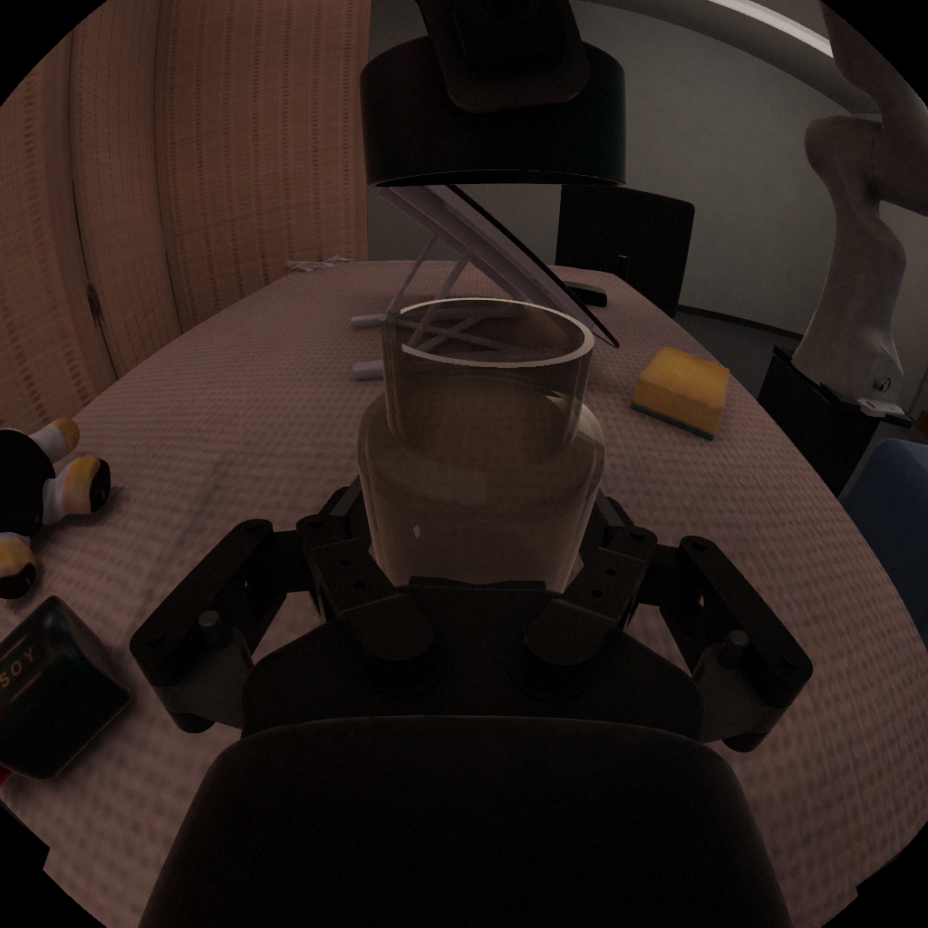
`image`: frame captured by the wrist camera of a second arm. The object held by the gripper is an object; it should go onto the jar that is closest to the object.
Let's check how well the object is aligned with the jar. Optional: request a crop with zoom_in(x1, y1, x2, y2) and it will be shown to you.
zoom_in(290, 40, 750, 500)
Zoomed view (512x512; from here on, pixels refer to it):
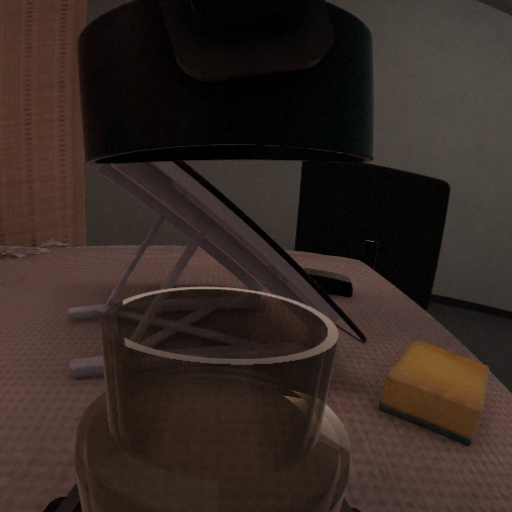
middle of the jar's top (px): [220, 315]
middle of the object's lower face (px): [229, 154]
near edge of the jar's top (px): [217, 363]
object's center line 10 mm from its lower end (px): [228, 110]
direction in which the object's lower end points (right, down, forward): [0.04, 0.80, 0.60]
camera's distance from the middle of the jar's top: 10.7 cm
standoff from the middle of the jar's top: 37.7 mm
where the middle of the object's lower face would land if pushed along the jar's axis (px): [221, 314]
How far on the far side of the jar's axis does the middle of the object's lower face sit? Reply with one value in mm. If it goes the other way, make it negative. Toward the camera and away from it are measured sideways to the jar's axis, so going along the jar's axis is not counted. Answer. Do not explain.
0.9
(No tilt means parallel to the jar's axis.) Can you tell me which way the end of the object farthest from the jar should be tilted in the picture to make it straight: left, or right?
Right
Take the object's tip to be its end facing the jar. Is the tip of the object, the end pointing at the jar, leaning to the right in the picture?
Yes
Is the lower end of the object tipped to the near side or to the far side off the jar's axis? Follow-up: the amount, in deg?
0°
